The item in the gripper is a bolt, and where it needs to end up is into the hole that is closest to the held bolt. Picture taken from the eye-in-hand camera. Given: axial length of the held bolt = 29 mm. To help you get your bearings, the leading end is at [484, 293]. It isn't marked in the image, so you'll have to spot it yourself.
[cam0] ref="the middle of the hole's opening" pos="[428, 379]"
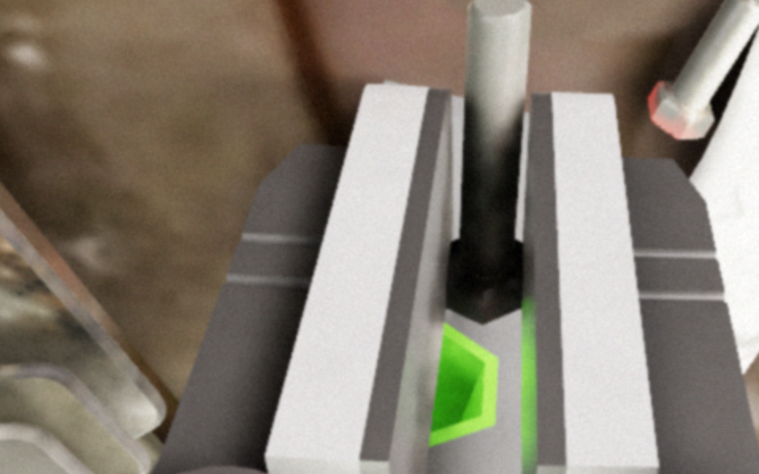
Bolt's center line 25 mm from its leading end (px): [492, 57]
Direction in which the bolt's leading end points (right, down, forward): [-0.07, 0.84, 0.55]
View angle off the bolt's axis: 48.4°
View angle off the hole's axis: 36.7°
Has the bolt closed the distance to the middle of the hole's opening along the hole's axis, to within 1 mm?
No
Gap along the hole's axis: 14 mm
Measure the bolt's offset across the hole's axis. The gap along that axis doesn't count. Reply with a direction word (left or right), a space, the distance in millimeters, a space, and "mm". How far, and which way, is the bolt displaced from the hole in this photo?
right 2 mm
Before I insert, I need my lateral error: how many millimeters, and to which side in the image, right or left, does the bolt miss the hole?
2 mm, right
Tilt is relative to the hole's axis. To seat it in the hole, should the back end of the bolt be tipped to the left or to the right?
right
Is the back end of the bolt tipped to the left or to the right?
left
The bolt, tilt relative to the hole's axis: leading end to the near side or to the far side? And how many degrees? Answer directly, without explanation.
Near side, 4.8°
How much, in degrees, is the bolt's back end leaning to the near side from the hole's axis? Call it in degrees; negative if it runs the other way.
-4.8
